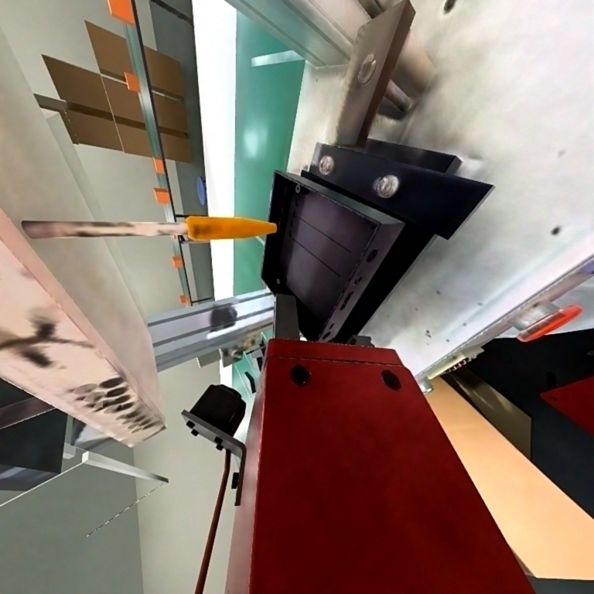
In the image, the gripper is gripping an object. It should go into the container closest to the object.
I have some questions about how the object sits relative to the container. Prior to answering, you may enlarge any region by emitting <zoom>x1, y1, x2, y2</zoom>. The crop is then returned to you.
<zoom>240, 90, 510, 360</zoom>
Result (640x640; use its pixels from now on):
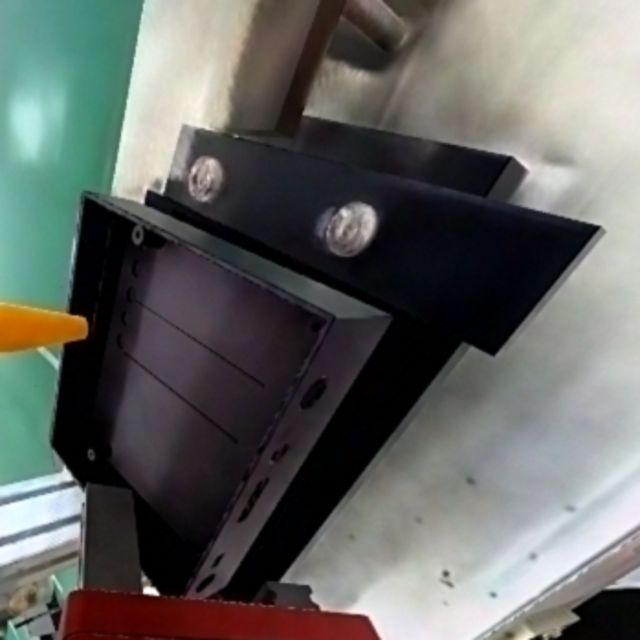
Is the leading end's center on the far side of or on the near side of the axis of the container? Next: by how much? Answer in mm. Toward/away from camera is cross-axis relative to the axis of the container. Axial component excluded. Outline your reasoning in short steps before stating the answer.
Leading end at (181, 400), container at (213, 392)
Gap along the axis ≈ 25.8 mm
Pushed straight in, it lands at (225, 393)
Its miss has a component of 11.9 px to the near side
Scale that way ≈ 1.8 px/mm
Offset = 11.9 / 1.8 = 6.6 mm
So: Near side, 6.6 mm
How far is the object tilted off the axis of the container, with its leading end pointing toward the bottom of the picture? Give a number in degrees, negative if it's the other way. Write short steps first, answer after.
Leading end at (181, 400)
20 mm back along its center line: (141, 406)
If it were straight, that would be at (140, 406)
The difference has a component of 0.5 px toward the bottom of the picture
At about 2.85 px/mm, that's 0.5 / 2.85 = 0.2 mm
Its back end leans asin(0.2 / 20) = 1° that way, so its leading end points toward the top of the picture
So: -1
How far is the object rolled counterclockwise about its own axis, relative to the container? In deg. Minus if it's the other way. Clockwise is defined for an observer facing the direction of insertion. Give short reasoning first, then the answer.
Across its leading end, its midline runs from (146, 501) to (235, 245)
Matched to the container, that would run from (145, 500) to (235, 245)
So it's rolled about 0°
So: 0
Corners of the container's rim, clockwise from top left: (173, 208), (414, 315), (250, 563), (117, 429)
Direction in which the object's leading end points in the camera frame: [0.78, -0.24, 0.58]
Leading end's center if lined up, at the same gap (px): (169, 398)
